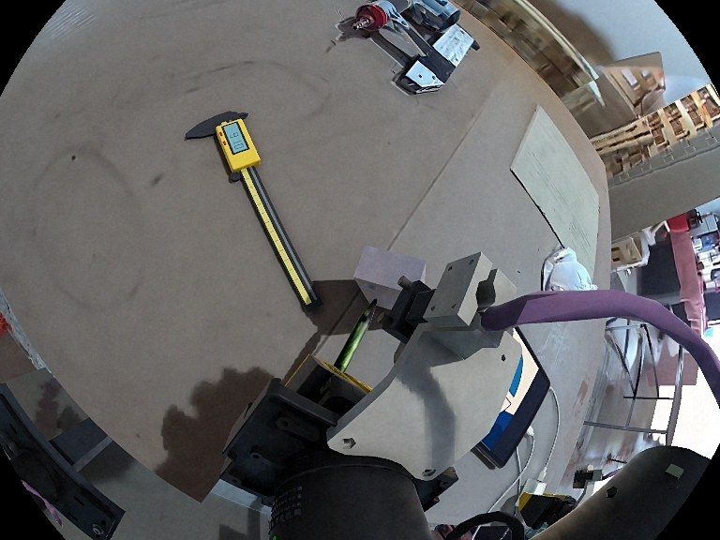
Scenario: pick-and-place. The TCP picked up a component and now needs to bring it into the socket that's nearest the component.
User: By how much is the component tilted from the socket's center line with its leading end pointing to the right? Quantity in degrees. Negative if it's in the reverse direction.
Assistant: 7

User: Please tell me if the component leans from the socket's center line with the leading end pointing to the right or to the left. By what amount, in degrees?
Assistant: 7° right

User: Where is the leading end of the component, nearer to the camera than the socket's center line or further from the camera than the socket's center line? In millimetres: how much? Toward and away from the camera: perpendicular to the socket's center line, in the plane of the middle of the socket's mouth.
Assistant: Can't tell exactly from this view: probably between 4 mm nearer and 9 mm further. I'd look again from closer, or from another side.

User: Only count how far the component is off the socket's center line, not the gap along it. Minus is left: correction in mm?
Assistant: -7 mm

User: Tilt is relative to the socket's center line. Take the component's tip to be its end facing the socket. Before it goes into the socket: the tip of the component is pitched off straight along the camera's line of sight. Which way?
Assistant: Away from the lens
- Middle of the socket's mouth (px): (370, 286)
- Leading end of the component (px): (376, 298)
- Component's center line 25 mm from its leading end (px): (362, 325)
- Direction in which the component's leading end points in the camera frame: [0.45, -0.78, 0.44]
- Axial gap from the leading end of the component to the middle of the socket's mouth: 6 mm
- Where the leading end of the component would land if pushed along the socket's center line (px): (379, 291)
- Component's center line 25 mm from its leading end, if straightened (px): (365, 328)
